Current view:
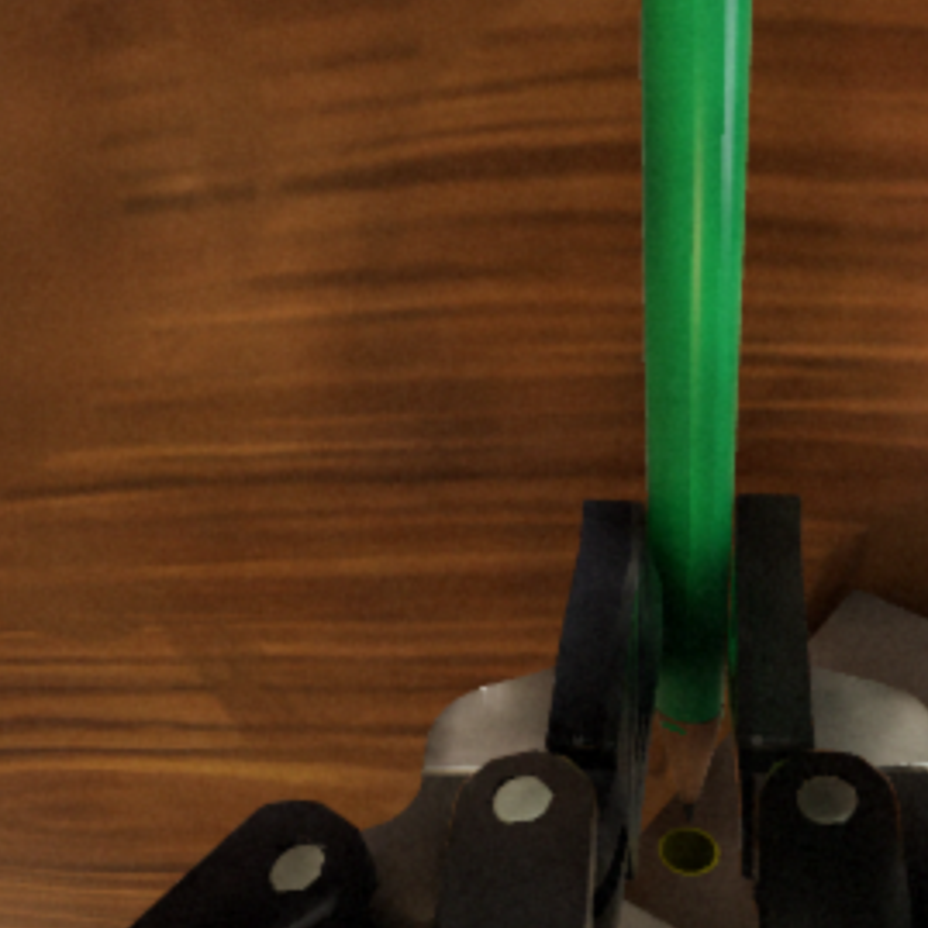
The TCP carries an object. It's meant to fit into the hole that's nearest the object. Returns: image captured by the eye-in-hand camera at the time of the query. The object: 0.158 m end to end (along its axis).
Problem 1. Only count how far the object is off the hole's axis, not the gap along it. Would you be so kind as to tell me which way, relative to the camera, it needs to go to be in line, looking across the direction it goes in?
Toward the camera
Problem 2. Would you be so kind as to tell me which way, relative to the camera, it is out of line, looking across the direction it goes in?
Away from the camera
